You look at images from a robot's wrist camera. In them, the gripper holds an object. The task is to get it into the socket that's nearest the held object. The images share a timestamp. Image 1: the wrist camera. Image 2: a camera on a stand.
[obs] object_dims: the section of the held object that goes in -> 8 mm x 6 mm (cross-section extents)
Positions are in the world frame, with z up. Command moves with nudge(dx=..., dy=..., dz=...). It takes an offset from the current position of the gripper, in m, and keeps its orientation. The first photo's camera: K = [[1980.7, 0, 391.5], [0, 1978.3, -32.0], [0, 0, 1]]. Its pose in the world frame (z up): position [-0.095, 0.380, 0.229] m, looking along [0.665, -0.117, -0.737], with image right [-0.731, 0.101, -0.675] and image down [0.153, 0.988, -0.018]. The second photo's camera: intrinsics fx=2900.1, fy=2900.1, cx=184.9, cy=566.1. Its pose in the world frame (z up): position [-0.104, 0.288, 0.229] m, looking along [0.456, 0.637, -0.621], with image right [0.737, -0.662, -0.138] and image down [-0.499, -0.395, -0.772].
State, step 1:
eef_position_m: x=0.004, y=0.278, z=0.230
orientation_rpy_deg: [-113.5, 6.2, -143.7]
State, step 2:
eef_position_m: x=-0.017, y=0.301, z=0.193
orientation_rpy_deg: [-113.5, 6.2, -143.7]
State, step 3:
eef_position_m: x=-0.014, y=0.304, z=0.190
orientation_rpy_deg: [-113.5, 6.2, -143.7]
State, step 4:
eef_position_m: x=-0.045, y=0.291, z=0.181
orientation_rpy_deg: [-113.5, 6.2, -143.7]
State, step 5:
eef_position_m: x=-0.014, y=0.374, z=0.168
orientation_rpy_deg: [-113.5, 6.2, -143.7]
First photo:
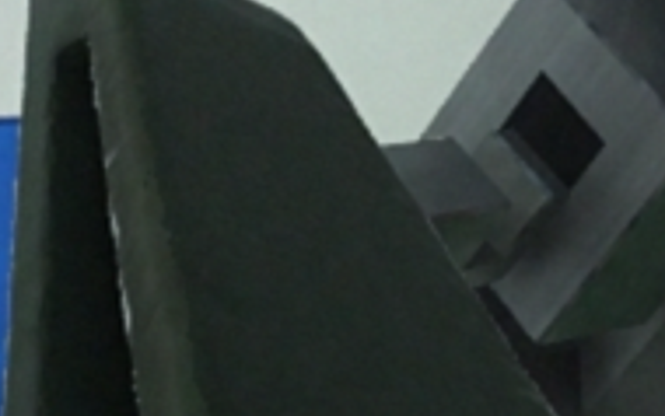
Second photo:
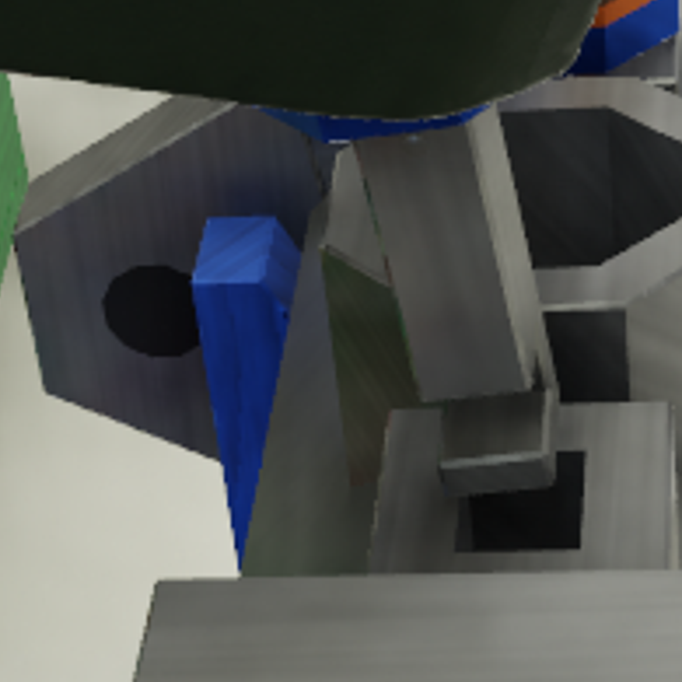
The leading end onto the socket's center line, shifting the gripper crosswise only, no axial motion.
nudge(dx=-0.002, dy=-0.003, dz=0.000)
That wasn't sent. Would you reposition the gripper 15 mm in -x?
nudge(dx=-0.015, dy=0.000, dz=0.000)
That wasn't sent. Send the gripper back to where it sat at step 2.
nudge(dx=-0.003, dy=-0.073, dz=0.025)
